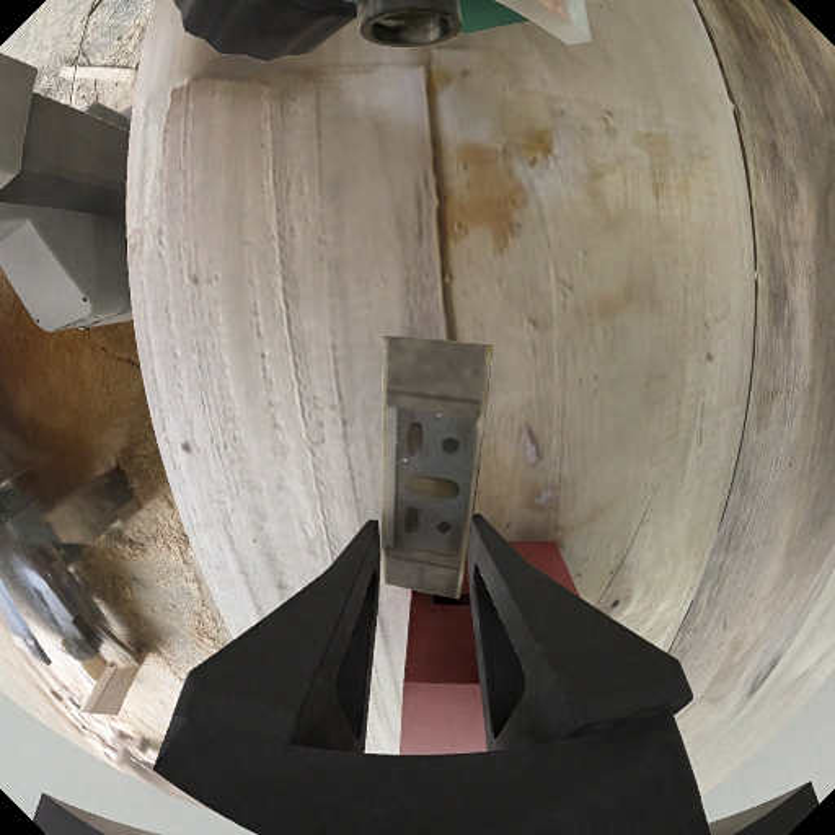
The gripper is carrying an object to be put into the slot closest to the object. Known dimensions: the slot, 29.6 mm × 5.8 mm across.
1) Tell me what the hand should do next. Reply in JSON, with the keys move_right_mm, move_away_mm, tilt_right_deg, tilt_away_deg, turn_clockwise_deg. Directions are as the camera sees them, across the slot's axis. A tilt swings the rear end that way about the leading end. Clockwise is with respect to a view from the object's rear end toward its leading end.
{"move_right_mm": 19.3, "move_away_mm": -0.7, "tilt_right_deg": 0, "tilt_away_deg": 4, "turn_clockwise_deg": -11}
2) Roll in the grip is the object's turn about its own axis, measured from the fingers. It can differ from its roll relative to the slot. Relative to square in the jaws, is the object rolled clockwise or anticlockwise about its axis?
Clockwise
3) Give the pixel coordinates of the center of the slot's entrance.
(477, 599)
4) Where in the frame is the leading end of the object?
(421, 588)
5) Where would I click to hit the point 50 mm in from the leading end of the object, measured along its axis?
(430, 458)
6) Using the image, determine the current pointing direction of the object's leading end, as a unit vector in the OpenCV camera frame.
[-0.05, 0.93, 0.36]
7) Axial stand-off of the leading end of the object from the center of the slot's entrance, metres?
0.001 m
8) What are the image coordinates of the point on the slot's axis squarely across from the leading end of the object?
(477, 596)
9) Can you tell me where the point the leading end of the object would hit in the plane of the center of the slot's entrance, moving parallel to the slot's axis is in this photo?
(420, 591)
